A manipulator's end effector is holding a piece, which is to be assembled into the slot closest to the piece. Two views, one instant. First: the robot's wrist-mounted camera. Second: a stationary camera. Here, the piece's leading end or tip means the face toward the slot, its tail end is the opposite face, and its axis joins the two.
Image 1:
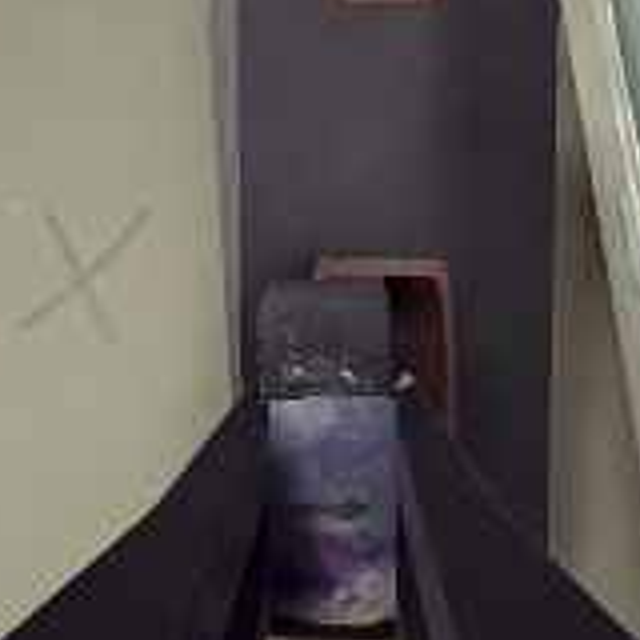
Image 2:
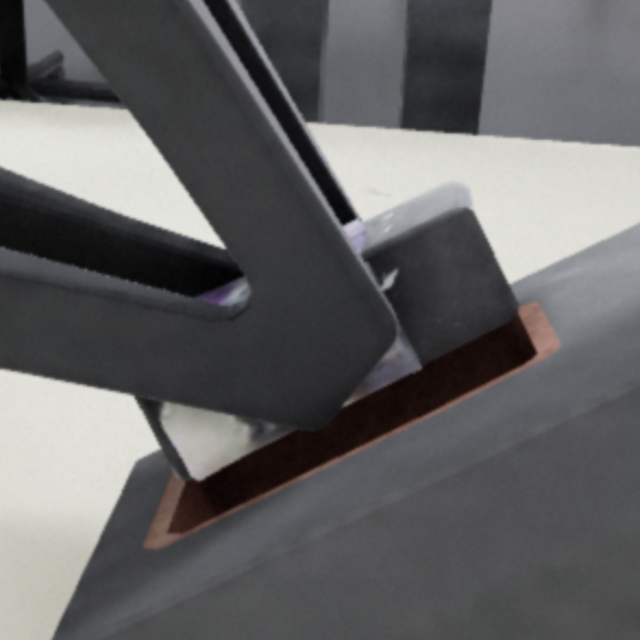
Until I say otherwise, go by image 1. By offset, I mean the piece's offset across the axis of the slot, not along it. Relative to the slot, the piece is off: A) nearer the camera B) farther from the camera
A

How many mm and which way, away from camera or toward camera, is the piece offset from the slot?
1 mm toward the camera.

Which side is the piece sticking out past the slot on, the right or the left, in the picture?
left

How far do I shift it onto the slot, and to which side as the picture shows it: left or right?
7 mm to the right
